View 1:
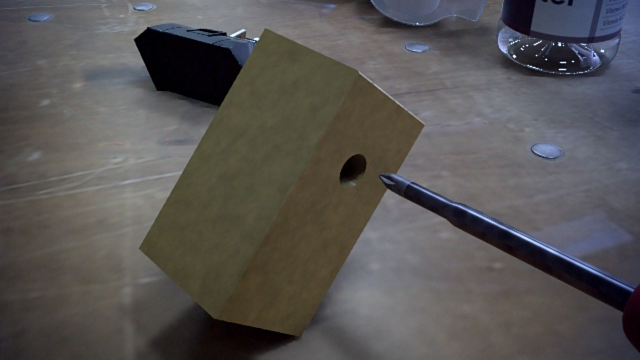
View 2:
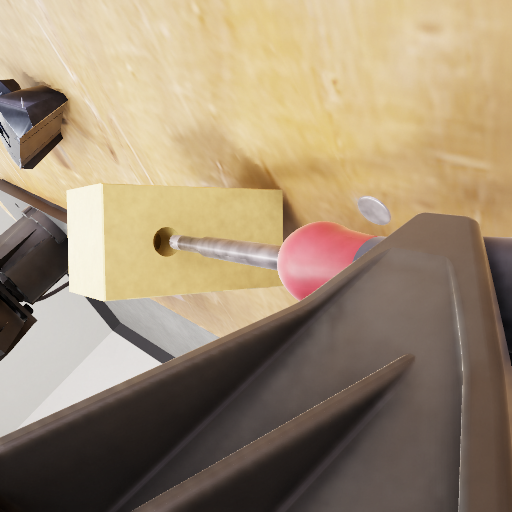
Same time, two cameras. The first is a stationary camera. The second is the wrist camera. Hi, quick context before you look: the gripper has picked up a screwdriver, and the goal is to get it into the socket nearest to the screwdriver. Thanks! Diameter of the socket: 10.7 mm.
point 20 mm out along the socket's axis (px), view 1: (404, 201)
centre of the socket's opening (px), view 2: (166, 241)
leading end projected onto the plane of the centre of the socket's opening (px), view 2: (159, 240)
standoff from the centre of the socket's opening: 8.8 mm
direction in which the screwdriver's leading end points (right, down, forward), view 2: [-0.53, -0.08, 0.85]
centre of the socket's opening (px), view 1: (353, 171)
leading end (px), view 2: (170, 240)

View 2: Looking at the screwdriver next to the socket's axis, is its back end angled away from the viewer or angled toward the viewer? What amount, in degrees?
3 degrees toward
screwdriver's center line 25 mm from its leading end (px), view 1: (450, 210)
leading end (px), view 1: (380, 176)
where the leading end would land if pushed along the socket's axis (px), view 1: (358, 163)
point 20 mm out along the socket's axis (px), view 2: (193, 242)

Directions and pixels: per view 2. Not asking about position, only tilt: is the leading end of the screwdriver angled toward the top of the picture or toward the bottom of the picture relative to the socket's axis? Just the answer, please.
up
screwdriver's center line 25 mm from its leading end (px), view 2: (203, 246)

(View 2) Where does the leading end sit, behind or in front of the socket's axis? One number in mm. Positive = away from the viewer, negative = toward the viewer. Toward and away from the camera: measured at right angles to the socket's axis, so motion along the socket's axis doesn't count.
-2.7

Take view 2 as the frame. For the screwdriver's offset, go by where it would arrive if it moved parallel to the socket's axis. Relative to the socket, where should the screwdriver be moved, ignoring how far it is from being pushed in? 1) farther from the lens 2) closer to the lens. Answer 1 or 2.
1
